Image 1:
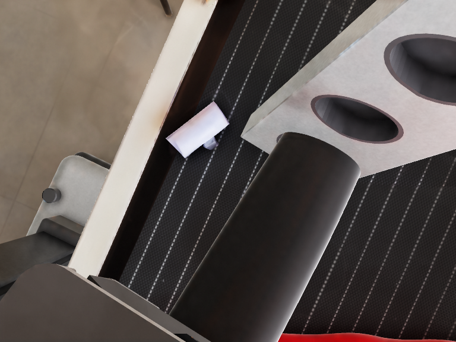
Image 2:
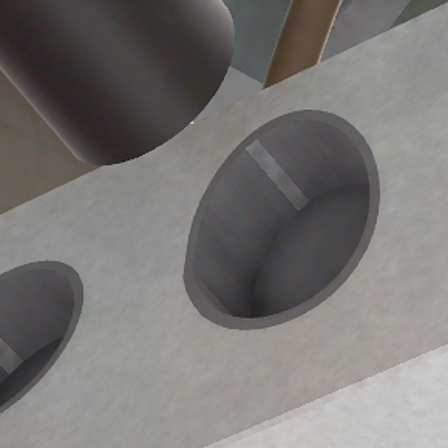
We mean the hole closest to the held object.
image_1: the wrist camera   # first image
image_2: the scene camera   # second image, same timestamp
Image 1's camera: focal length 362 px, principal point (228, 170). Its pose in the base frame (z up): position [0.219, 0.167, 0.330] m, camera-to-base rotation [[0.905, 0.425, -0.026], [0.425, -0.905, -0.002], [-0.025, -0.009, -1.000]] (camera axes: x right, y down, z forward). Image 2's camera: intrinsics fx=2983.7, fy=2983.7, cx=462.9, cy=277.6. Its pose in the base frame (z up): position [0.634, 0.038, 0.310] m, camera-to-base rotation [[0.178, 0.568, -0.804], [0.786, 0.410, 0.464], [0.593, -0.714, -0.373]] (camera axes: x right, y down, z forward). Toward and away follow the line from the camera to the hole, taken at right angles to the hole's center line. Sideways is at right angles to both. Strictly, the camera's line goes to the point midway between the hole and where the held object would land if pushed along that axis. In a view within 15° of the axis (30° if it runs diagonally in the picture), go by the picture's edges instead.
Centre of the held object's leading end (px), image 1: (320, 154)
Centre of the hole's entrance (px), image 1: (354, 119)
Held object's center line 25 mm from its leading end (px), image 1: (299, 193)
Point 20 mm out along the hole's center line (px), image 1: (343, 150)
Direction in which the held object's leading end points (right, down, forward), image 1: [0.52, -0.79, 0.33]
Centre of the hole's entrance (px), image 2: (282, 215)
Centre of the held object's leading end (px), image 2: (156, 80)
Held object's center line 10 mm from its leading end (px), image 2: (115, 31)
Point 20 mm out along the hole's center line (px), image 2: (206, 126)
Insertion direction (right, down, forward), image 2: [0.52, 0.64, 0.57]
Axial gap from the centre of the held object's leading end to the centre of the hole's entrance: 25.5 mm
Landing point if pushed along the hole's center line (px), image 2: (253, 193)
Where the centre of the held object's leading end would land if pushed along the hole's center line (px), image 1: (335, 115)
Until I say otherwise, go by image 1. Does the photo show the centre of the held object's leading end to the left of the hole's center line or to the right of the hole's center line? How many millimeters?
10.3 mm left
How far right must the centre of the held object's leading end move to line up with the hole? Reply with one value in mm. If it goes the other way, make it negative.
10.3
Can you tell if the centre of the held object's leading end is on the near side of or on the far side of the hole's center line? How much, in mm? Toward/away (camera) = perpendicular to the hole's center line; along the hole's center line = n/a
1.4 mm to the far side
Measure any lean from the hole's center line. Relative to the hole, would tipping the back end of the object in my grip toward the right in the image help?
Yes
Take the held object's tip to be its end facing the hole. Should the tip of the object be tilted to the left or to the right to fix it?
The tip should be tilted to the left.
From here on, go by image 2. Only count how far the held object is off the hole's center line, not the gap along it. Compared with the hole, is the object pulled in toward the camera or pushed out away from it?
Pushed out
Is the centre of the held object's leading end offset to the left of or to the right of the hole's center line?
Left
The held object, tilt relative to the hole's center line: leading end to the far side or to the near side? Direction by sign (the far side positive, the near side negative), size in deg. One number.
-7
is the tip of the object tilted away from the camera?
no
